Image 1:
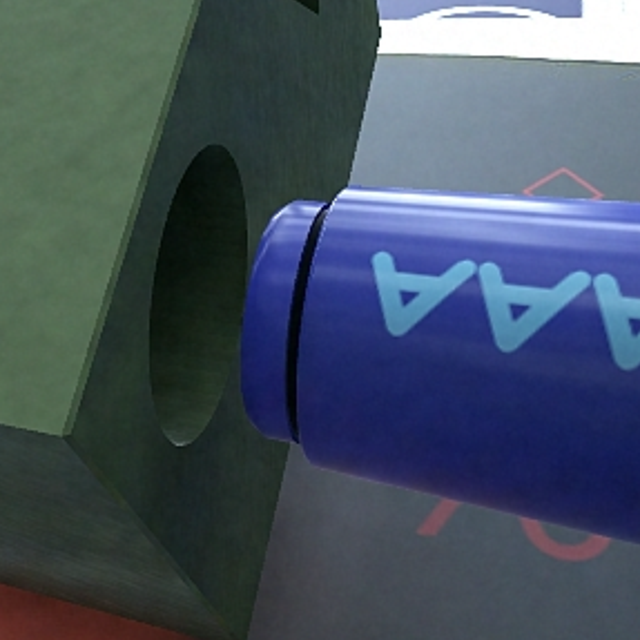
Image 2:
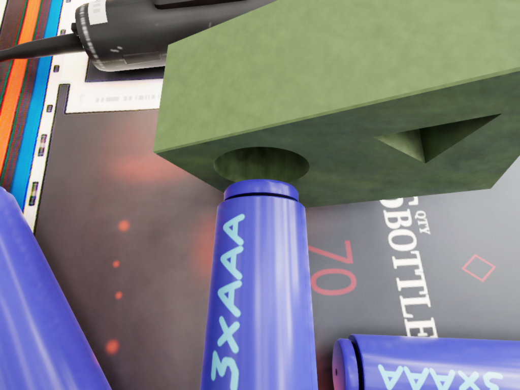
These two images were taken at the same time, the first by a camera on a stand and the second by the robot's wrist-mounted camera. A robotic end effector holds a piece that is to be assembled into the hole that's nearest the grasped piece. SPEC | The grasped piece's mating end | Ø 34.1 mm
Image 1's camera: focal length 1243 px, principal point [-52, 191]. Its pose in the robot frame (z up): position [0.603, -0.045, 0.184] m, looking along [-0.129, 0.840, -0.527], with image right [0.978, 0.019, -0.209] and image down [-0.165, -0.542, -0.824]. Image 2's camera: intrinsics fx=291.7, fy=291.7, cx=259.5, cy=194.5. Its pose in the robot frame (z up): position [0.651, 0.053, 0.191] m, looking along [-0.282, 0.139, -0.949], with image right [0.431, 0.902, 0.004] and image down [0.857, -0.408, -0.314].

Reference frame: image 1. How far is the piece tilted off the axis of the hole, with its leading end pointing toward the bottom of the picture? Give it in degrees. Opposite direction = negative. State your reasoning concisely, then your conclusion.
Leading end at [264, 315]
30 mm back along its center line: [547, 357]
If it were straight, that would be at [548, 355]
The difference has a component of 1.5 px toward the bottom of the picture
At about 9.54 px/mm, that's 1.5 / 9.54 = 0.2 mm
Its rear end leans asin(0.2 / 30) = 0° that way
Answer: 0

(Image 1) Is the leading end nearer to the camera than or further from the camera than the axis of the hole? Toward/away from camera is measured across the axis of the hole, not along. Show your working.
Image 1: leading end at [264, 315], hole at [203, 294]
Image 2: leading end at [261, 188], hole at [261, 169]
Let g be the gap along the axis, d the offset away from image 1's camera, and s the offset downward in image 1
s ≈ 1.5 mm
In image 1 it looks 7.3 mm out along the axis: 0.96 g + 0.3 d = 7.3
In image 2 it looks 0.0 mm across the axis (right is positive): 0.75 d - 0.66 s = 0.0
Solving: g = 7.2 mm, d = 1.3 mm
Answer: Further

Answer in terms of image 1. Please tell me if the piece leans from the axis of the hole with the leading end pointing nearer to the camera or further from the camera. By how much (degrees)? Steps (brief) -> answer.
If it were straight, the piece would be seen about 76° from end-on
It's seen about 76° from end-on
Its rear end leans 76 - 76 = 0°
Answer: 0 degrees
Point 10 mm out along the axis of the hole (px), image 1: [287, 305]
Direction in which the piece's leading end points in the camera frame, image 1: [-0.87, -0.10, 0.48]
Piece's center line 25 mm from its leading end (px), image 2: [260, 256]
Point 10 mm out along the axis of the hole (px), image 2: [261, 194]
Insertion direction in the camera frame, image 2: [0.01, -0.95, 0.31]
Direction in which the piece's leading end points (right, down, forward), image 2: [0.01, -0.95, 0.31]
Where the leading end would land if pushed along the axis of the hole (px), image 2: [261, 171]
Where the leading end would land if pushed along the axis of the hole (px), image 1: [204, 307]
